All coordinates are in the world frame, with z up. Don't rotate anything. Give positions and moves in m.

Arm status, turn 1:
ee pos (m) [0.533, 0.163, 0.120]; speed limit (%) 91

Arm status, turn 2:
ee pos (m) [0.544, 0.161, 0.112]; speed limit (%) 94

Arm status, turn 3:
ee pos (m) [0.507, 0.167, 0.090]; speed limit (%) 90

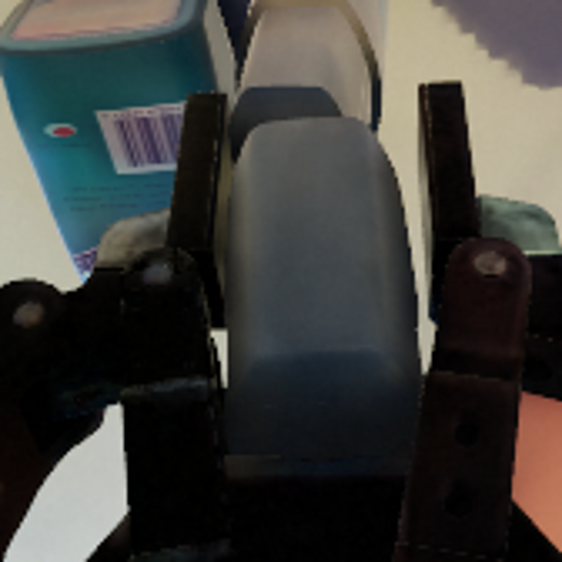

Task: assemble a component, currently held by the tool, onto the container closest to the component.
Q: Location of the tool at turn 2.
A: [0.544, 0.161, 0.112]
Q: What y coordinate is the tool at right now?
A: 0.167
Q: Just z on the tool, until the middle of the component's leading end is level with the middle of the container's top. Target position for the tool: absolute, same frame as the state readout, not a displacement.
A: [0.507, 0.167, 0.077]
